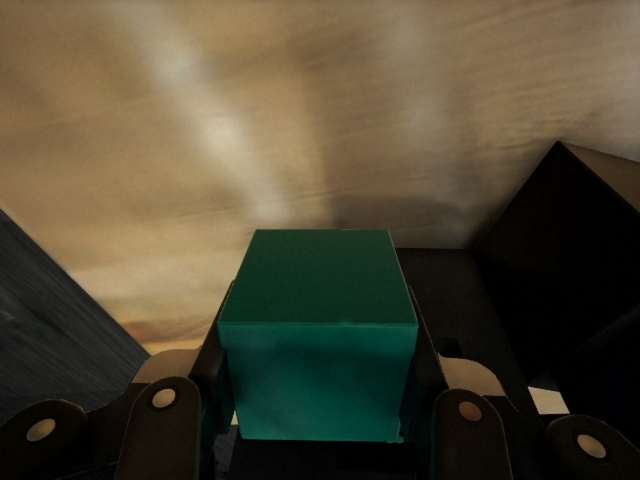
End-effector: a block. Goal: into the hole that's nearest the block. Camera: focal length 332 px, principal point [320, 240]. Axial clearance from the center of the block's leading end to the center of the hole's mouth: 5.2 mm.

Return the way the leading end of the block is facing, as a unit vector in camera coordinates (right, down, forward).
[0.02, 0.87, 0.49]
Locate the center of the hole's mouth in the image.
[406, 394]
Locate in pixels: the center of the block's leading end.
[323, 377]
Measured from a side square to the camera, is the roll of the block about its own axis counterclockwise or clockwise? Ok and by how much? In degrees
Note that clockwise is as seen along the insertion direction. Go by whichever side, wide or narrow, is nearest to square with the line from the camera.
Clockwise, 2 degrees
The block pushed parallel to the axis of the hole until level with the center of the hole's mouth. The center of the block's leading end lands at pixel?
[323, 384]
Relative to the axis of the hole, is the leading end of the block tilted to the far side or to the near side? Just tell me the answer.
Near side
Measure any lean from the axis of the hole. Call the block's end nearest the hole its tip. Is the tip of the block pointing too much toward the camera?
Yes
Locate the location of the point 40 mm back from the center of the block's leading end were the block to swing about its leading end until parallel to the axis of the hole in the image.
[321, 304]
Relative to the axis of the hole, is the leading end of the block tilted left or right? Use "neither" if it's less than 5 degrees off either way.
neither
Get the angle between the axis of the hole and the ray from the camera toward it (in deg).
27 degrees
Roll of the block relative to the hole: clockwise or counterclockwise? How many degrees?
Counterclockwise, 1 degree
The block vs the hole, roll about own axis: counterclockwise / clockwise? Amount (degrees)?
Counterclockwise, 1 degree
